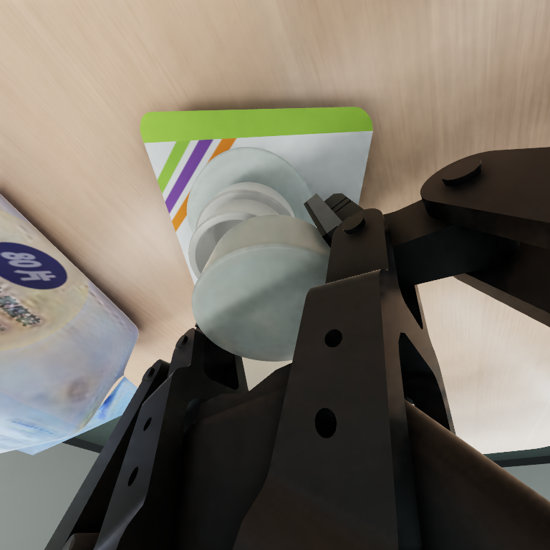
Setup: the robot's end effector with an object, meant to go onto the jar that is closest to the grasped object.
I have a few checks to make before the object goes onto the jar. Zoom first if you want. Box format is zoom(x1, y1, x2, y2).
zoom(130, 100, 430, 400)
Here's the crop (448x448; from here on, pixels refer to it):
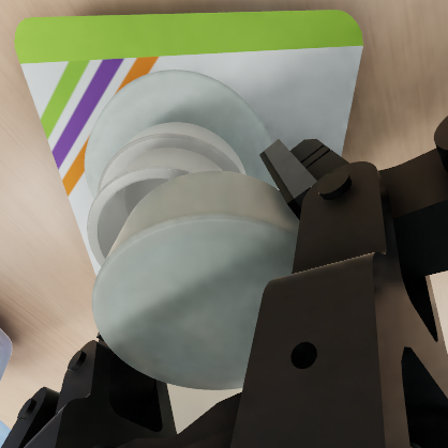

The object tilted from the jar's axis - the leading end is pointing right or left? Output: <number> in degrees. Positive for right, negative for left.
-1

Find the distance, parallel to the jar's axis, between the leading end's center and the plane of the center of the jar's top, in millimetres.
1.9 mm

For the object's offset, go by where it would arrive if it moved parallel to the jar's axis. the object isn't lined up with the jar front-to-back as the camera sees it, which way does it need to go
forward, toward the camera

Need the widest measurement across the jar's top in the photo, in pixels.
161 px

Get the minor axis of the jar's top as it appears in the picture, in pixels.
132 px

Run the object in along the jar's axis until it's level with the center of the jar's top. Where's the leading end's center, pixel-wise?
(215, 259)

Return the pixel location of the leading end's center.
(215, 263)

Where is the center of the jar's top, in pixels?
(166, 245)

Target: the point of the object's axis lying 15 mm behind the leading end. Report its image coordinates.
(215, 300)

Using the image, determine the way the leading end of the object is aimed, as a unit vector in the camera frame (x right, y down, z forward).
[0.00, -0.58, 0.81]

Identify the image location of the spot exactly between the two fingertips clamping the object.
(215, 230)

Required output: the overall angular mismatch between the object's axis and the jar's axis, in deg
1 degree
